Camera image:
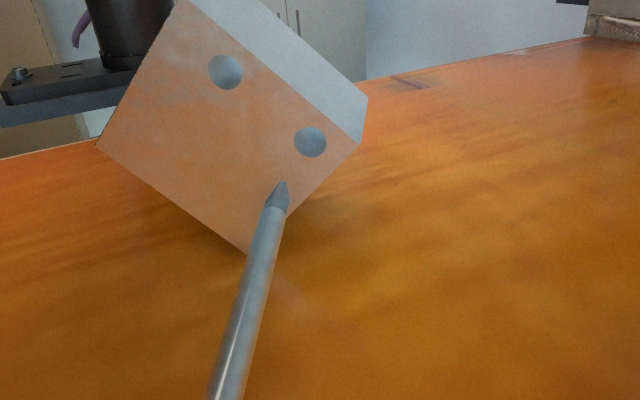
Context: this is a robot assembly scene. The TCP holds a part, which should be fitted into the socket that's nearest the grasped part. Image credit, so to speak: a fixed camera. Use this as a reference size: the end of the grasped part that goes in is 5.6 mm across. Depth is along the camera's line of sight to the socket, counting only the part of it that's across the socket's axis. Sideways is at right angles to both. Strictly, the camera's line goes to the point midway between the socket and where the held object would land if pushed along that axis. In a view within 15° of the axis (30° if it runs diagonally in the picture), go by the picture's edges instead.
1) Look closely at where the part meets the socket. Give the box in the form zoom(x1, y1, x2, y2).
zoom(190, 80, 360, 250)
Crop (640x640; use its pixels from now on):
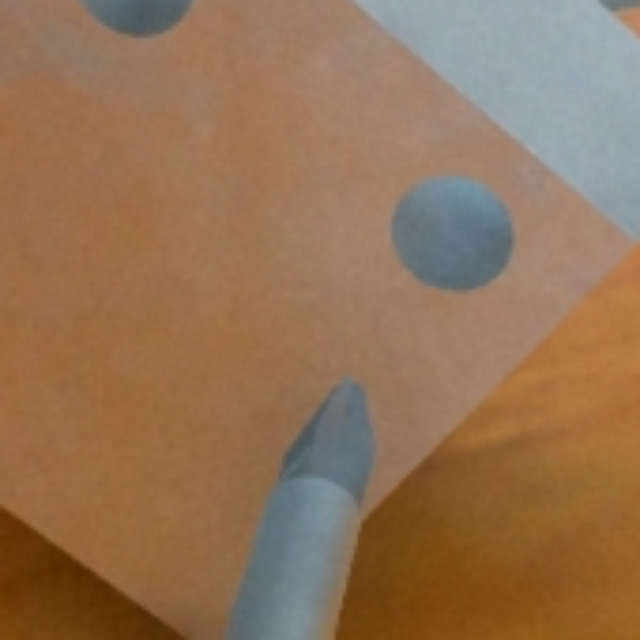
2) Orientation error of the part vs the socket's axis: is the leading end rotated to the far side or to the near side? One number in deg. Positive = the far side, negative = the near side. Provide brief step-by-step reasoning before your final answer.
If it were straight, the part would be seen about 32° from end-on
It's seen about 36° from end-on
Its rear end leans 36 - 32 = 4° to the far side, so its leading end points to the near side
Answer: -4
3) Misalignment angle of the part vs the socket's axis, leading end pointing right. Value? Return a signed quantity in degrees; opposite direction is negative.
-5
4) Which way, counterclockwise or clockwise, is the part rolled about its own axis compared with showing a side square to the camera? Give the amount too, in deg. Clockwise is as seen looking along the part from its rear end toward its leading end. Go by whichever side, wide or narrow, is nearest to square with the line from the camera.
23° clockwise
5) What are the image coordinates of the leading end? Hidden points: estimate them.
x=348, y=385
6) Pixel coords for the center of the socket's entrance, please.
x=452, y=234
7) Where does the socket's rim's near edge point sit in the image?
x=475, y=181
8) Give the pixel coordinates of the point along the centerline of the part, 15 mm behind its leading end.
x=306, y=536
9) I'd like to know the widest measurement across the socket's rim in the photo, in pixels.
125
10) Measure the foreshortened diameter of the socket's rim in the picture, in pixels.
113
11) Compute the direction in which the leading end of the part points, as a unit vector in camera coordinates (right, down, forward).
[0.09, -0.60, 0.79]
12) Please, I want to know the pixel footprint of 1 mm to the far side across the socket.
11.8
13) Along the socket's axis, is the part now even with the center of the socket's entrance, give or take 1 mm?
no
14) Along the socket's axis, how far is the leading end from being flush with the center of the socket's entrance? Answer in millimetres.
25.6 mm
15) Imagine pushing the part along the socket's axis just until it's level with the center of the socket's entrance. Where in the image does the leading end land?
x=421, y=225
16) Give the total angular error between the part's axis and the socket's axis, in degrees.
7
